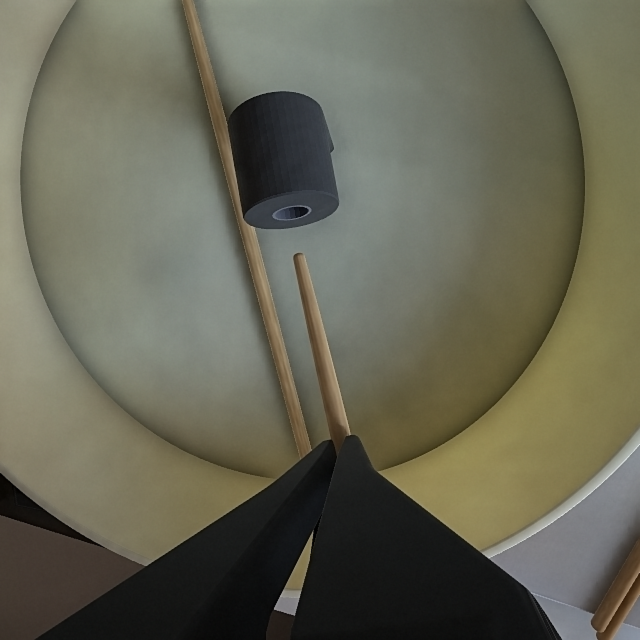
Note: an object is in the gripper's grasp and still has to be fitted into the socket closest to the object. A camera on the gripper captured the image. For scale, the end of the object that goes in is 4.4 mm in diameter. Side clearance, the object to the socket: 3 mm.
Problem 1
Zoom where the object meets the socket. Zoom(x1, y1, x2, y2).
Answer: zoom(240, 160, 430, 350)
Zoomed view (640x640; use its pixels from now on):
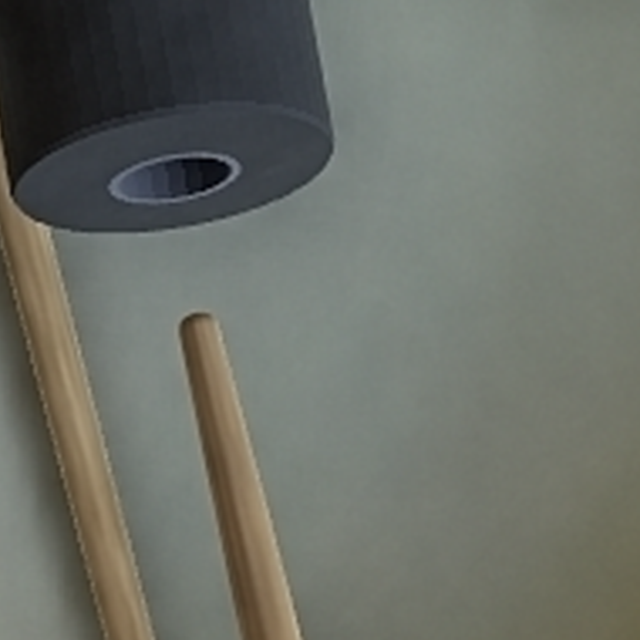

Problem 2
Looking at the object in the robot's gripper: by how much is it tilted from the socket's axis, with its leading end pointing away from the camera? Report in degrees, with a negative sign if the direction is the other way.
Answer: 3

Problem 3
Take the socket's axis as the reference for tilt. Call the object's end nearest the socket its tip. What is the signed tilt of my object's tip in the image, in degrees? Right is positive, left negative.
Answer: -3°

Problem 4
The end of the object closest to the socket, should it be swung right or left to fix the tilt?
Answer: It should be swung right.

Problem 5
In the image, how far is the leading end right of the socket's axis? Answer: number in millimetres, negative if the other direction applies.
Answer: -0.4
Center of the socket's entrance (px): [175, 179]
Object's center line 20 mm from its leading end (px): [245, 527]
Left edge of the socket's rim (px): [118, 189]
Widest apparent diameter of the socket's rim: 114 px
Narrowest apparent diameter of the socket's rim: 39 px
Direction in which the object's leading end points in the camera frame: [-0.23, -0.97, 0.09]
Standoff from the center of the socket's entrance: 12.5 mm
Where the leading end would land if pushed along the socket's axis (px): [171, 180]
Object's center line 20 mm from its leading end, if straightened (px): [233, 531]
